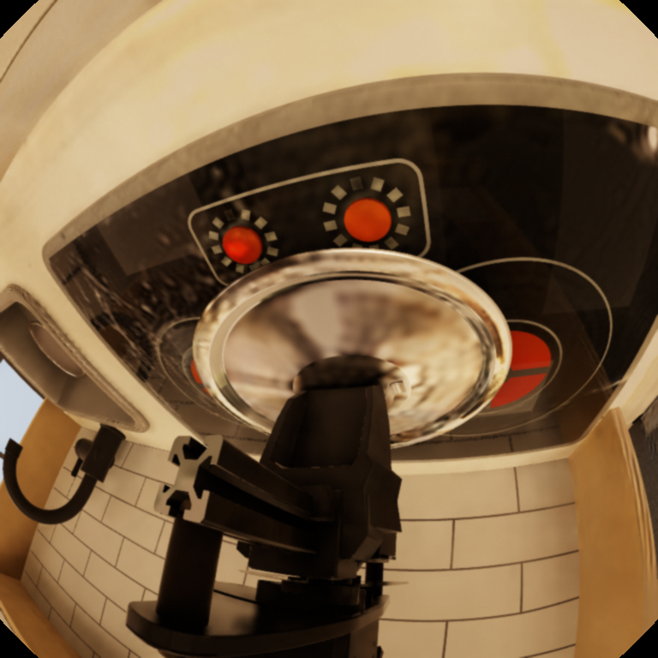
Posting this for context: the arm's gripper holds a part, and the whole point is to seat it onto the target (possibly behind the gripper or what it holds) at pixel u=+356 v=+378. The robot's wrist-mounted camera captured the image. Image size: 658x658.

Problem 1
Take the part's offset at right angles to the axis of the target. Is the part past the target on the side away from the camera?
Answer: No
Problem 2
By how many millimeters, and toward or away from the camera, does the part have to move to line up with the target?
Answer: 20.8 mm away from the camera.
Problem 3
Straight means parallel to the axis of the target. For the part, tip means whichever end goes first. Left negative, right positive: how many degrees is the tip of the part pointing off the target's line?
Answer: -5°
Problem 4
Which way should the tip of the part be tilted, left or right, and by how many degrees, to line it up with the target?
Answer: Right, 5 degrees
